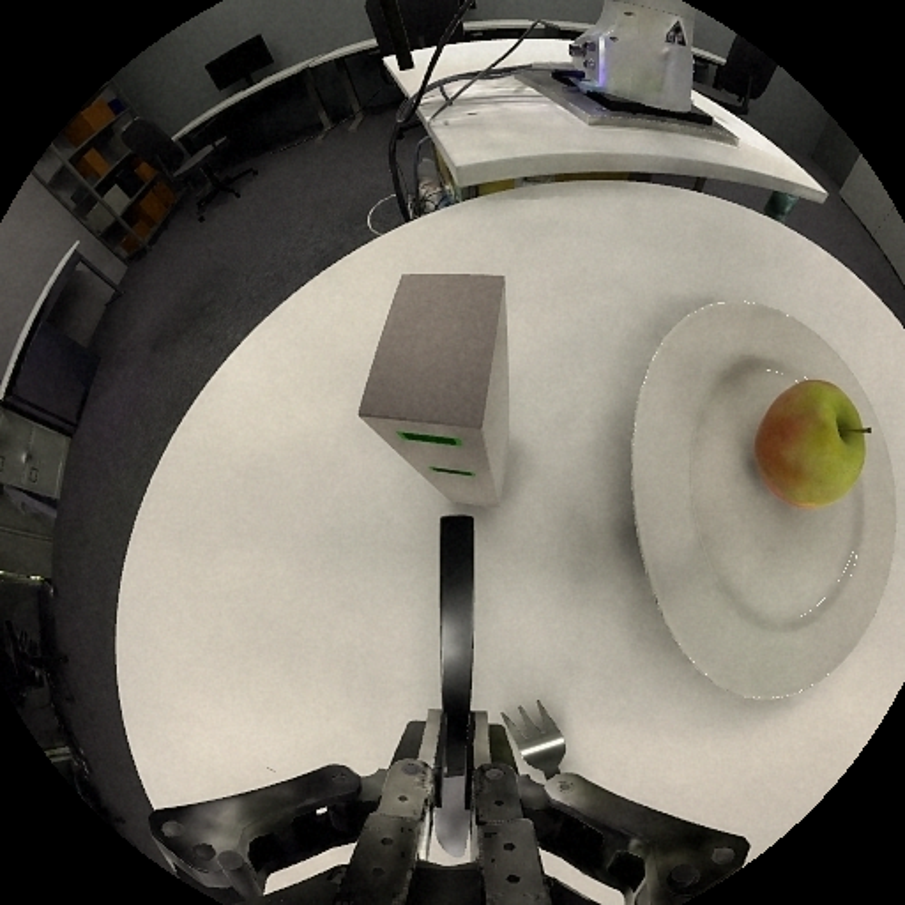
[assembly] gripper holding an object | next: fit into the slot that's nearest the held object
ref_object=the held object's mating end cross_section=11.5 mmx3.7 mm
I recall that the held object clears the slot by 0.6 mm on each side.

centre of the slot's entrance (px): [452, 471]
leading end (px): [456, 515]
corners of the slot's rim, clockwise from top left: [431, 467], [470, 472], [472, 476], [434, 470]
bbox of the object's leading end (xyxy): [439, 514, 474, 516]
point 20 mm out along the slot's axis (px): [441, 532]
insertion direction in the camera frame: [0.17, -0.95, 0.26]
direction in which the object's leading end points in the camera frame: [0.01, -1.00, 0.06]
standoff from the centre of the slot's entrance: 14 mm
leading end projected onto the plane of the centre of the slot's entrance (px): [463, 475]
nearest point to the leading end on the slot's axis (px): [444, 512]
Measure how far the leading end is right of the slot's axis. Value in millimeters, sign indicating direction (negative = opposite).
4
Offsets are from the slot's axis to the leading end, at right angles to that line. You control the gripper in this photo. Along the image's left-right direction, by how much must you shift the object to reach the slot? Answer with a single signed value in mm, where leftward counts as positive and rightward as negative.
+4 mm
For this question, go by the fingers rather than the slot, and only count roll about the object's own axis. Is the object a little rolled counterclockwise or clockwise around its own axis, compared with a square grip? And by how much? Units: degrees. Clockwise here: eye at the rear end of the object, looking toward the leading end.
clockwise, 13°
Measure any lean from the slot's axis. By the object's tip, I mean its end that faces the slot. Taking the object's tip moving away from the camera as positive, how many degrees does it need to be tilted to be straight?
11°
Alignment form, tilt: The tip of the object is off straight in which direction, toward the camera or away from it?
The tip is off straight by 11° toward the camera.
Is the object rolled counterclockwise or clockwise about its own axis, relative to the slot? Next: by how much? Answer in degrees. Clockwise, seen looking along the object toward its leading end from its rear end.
clockwise, 21°
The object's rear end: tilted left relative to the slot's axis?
no
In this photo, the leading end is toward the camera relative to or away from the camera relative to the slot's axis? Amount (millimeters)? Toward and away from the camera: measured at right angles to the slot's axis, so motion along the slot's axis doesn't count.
Can't tell exactly from this view: somewhere between 4 mm toward and 8 mm away. A closer look or another angle would help.
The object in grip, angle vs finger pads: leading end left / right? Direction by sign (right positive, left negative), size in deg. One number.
-1
